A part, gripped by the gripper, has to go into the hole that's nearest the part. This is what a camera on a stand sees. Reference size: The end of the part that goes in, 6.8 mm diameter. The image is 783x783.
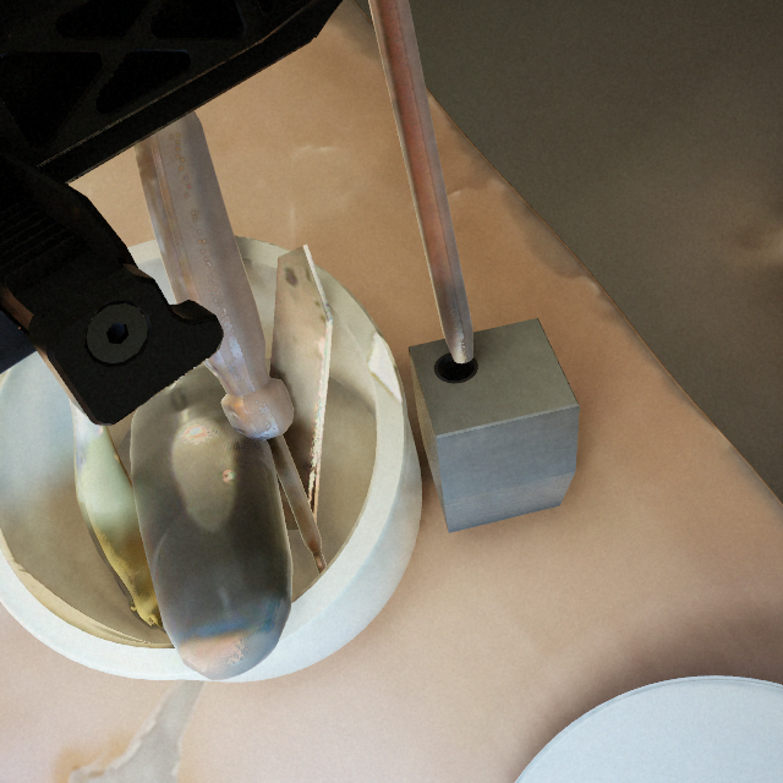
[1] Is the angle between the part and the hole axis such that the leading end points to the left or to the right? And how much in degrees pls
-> 6° right
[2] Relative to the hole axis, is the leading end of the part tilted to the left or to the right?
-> Right
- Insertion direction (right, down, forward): [0.11, 0.67, 0.73]
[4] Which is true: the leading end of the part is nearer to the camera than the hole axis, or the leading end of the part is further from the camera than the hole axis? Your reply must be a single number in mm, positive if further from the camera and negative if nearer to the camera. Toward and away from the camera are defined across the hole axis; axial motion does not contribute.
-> 0.9
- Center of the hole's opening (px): (455, 367)
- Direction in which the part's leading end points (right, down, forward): [0.21, 0.75, 0.63]
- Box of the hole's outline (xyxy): [437, 354, 474, 380]
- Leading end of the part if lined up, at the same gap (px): (455, 360)
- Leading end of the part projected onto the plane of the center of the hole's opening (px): (463, 364)
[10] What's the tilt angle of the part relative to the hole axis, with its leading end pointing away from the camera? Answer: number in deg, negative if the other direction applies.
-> -7
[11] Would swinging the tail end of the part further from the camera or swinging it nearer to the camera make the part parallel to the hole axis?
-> Nearer
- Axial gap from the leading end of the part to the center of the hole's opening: 2.4 mm
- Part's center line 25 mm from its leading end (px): (444, 266)
